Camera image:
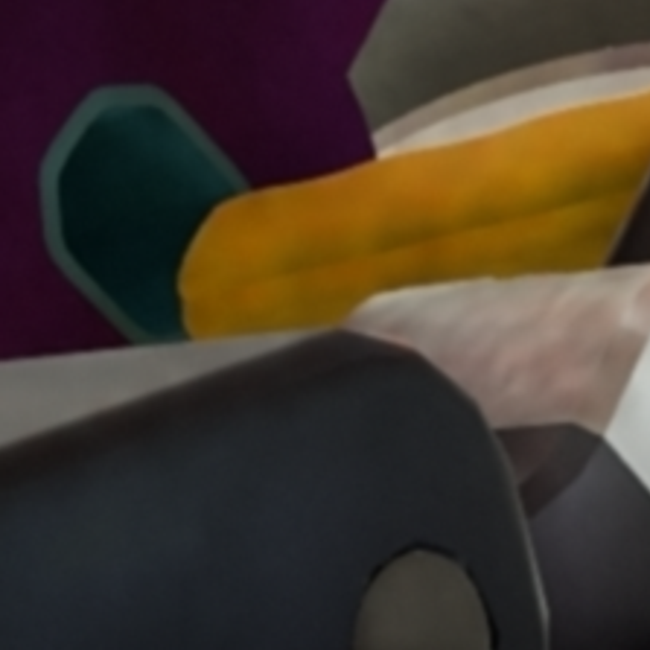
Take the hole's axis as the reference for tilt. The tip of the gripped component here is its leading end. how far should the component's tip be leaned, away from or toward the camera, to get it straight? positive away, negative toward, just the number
+5°
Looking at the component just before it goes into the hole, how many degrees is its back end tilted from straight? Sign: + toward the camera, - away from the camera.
-5°
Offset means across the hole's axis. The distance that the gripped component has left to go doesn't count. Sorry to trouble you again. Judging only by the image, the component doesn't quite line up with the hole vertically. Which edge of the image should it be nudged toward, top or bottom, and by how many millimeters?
Top, 6 mm
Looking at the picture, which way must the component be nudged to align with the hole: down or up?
Up
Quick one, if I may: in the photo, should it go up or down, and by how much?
Up, 6 mm
